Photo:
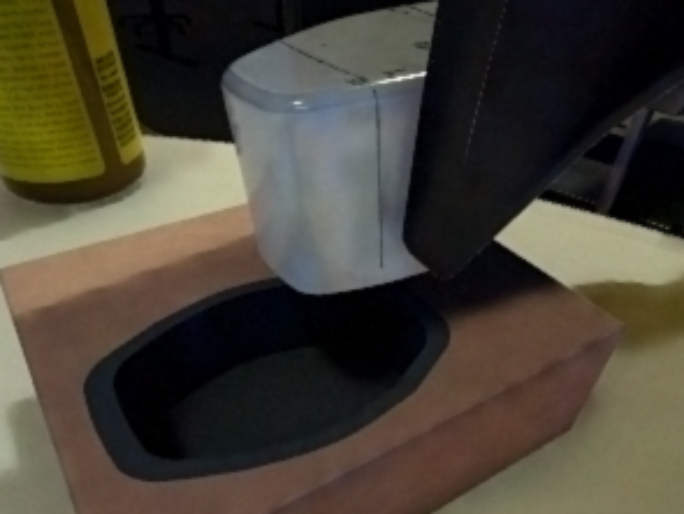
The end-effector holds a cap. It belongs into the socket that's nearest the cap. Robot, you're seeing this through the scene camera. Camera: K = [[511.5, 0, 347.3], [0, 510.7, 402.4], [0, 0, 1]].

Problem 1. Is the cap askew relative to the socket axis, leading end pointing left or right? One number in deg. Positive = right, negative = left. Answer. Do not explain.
5
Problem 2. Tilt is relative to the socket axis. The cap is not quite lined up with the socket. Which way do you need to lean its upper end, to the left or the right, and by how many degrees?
To the right, 5°
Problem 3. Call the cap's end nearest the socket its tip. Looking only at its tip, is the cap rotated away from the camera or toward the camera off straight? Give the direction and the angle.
Away from the camera, 2°
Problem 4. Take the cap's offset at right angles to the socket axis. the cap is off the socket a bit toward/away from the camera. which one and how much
away, 20.8 mm
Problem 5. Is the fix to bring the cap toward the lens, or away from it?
Toward the lens, 20.8 mm.
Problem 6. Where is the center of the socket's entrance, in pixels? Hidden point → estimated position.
(278, 353)
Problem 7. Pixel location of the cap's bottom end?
(388, 222)
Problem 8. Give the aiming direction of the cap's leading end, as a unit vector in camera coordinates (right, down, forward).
[0.07, 0.64, 0.77]
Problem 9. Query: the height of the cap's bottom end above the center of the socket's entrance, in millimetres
11.7 mm
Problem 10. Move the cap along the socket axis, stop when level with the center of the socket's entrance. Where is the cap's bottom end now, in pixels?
(383, 279)
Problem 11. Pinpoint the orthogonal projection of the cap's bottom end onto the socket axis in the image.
(272, 293)
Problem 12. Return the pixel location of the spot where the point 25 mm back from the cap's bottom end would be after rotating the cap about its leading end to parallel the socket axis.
(403, 52)
